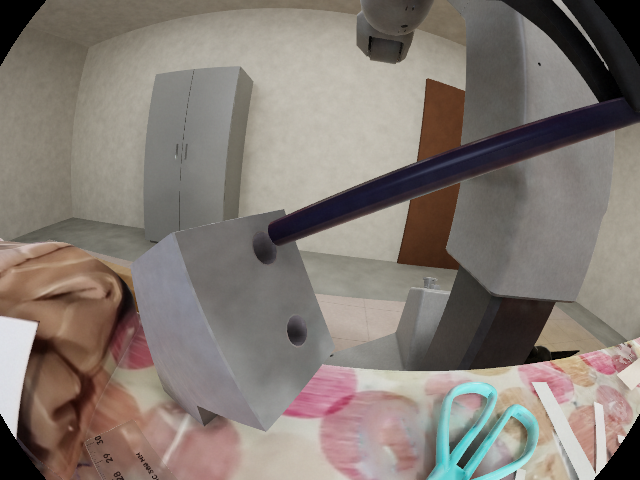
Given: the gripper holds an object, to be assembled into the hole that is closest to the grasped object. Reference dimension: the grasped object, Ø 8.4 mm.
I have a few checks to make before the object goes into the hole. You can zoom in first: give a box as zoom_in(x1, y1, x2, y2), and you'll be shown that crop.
zoom_in(210, 180, 350, 320)
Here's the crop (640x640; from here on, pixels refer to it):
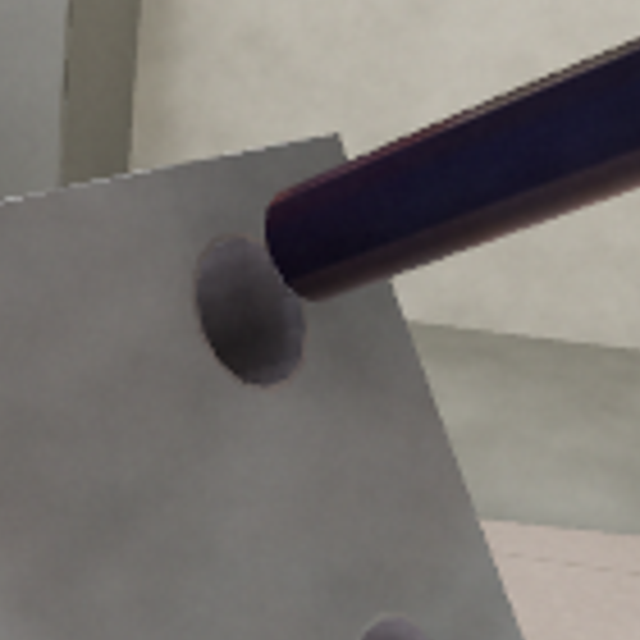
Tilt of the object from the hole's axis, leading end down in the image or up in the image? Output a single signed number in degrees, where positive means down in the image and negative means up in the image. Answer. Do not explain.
1
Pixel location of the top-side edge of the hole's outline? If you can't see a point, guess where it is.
(226, 239)
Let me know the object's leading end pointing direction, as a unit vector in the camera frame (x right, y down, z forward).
[-0.84, 0.29, 0.47]
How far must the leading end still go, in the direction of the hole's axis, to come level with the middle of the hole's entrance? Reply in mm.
5.8 mm
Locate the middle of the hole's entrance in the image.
(253, 311)
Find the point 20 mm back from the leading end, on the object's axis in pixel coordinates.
(547, 149)
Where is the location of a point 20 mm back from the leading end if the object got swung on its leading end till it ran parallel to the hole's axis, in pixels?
(545, 155)
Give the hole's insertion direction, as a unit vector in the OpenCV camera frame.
[-0.83, 0.26, 0.49]
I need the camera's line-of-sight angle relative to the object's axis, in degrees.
53°
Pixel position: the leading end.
(300, 247)
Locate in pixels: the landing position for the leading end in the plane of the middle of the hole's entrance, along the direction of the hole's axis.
(242, 270)
